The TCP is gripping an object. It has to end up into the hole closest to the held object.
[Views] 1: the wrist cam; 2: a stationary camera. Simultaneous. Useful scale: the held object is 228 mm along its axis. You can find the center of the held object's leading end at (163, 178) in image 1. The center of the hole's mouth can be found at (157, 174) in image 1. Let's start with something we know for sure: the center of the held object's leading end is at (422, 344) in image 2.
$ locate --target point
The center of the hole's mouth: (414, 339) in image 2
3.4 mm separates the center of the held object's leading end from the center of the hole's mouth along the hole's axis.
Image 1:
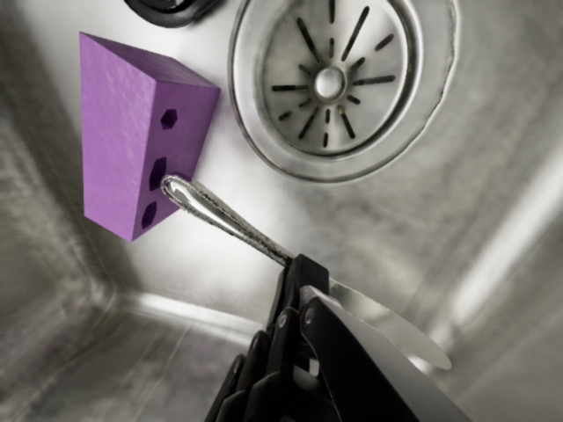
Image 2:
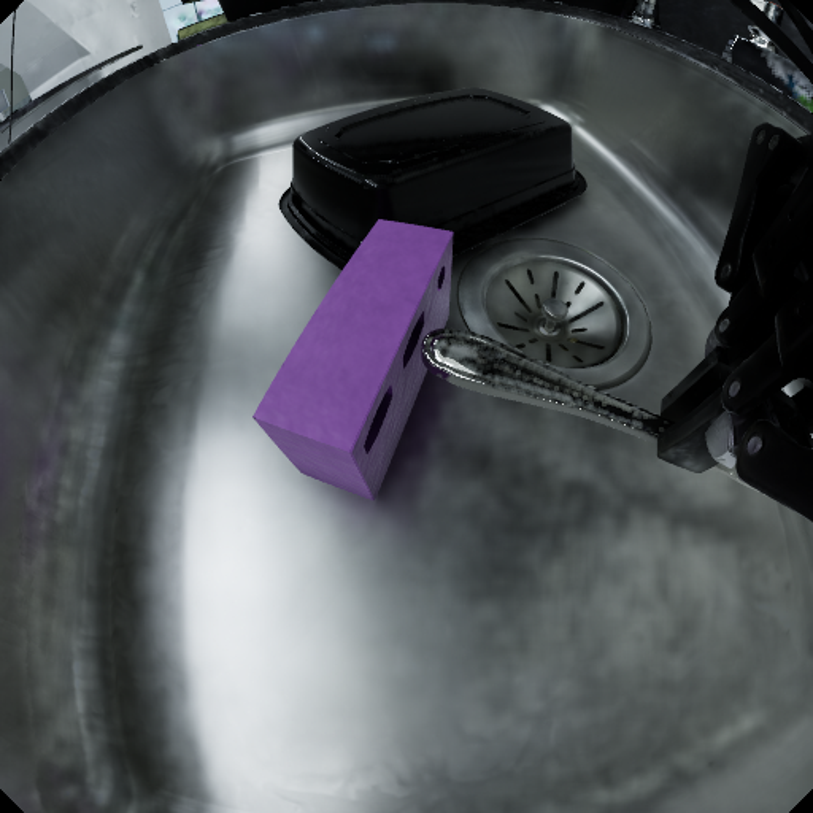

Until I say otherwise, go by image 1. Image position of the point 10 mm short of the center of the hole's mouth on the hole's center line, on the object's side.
(173, 184)
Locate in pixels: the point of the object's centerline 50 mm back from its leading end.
(236, 226)
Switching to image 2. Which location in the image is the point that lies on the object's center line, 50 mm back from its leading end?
(558, 391)
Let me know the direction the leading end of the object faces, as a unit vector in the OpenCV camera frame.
[-0.92, -0.33, 0.21]
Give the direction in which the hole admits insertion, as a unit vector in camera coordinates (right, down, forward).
[-0.94, -0.28, 0.20]
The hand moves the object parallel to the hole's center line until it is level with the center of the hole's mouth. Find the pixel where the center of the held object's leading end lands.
(413, 341)
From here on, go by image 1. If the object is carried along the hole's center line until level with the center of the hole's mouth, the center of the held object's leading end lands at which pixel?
(158, 175)
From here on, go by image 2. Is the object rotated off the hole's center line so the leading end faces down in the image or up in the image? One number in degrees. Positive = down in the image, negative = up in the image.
-3
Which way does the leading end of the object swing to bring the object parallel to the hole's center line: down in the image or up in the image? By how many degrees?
Down, 3°
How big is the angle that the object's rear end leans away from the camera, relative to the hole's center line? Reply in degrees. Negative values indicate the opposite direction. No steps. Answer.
-1
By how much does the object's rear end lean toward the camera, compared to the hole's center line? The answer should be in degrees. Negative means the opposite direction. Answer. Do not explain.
+1
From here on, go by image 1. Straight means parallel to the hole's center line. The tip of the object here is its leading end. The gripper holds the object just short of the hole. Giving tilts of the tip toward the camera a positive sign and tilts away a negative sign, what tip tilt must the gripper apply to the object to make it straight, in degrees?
-3°
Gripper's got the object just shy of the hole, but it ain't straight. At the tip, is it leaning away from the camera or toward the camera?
Toward
